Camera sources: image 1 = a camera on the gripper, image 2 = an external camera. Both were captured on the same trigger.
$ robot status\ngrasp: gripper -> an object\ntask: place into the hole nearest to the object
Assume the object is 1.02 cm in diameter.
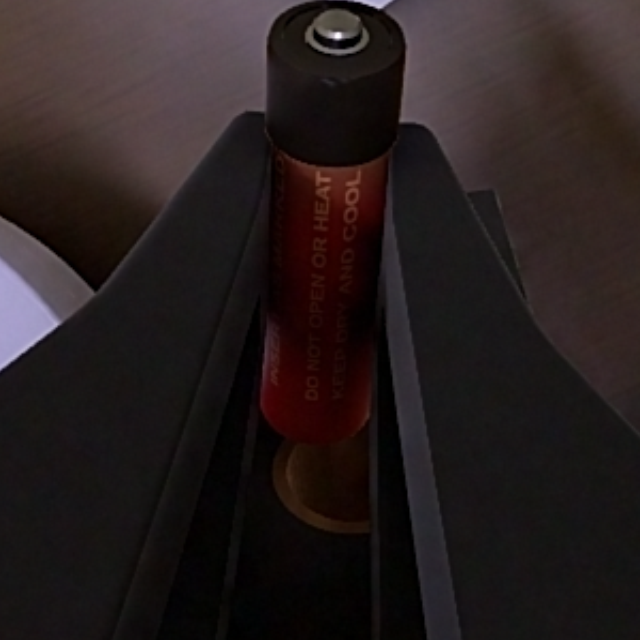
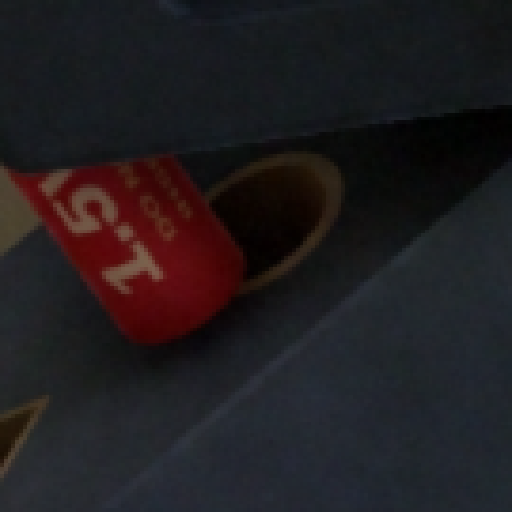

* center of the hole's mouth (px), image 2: (252, 224)
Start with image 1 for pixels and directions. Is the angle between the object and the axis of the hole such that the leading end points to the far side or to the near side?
far side
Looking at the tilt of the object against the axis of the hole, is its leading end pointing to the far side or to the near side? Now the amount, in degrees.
2° to the far side
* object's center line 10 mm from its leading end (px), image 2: (113, 196)
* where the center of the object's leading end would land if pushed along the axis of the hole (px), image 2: (191, 305)
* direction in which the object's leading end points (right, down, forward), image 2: [0.55, 0.75, 0.37]
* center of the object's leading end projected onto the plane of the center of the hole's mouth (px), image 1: (316, 409)
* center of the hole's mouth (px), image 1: (355, 468)
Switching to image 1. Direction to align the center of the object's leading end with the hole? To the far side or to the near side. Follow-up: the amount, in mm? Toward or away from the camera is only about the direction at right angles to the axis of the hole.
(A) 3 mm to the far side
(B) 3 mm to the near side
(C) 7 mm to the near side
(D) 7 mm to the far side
C
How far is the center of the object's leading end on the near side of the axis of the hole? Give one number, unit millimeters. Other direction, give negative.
-7
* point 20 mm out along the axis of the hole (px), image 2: (112, 29)
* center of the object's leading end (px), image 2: (187, 299)
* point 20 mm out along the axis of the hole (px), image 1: (343, 319)
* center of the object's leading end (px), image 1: (315, 405)
